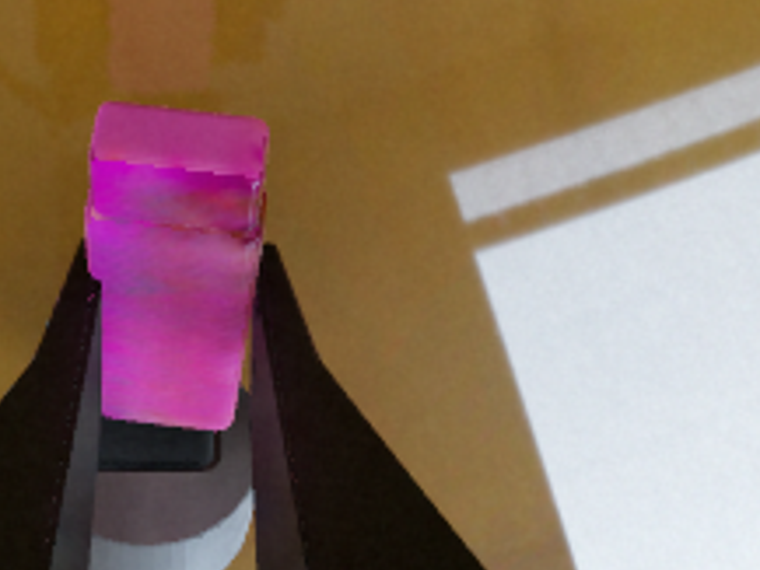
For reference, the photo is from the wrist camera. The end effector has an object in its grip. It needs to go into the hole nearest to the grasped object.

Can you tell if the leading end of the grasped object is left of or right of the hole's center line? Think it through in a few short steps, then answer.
Leading end at x=166, y=401, hole at x=146, y=438
Gap along the axis ≈ 12.0 mm
Pushed straight in, it lands at x=165, y=429
Its miss has a component of 19.5 px right
Scale that way ≈ 5.65 px/mm
Offset = 19.5 / 5.65 = 3.5 mm
Answer: right

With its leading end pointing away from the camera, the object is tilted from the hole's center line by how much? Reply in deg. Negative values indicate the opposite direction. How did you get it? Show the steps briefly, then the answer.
Leading end at x=166, y=401
50 mm back along its center line: x=174, y=256
If it were straight, that would be at x=172, y=242
The difference has a component of 13.1 px towards the camera
At about 6.07 px/mm, that's 13.1 / 6.07 = 2.2 mm
Its tail end leans asin(2.2 / 50) = 3° that way, so its leading end points away from the camera
Answer: +3

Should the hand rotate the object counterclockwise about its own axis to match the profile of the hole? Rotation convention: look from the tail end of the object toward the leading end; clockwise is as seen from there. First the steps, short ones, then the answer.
Across its leading end, its midline runs from x=101, y=392 to x=231, y=408
Matched to the hole, that would run from x=101, y=400 to x=232, y=400
So it's rolled about 8° clockwise
Answer: yes

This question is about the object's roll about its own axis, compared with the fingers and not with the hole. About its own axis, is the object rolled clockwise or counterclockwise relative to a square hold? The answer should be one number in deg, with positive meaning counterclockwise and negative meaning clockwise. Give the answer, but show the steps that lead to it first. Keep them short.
Across its leading end, its midline runs from x=101, y=392 to x=231, y=408
Square in the fingers, that would run from x=101, y=399 to x=232, y=402
So it's rolled about 6° clockwise
Answer: -6
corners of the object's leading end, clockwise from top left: x=106, y=366, x=234, y=381, x=229, y=435, x=97, y=419
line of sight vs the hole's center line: 24 deg
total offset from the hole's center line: 3.9 mm
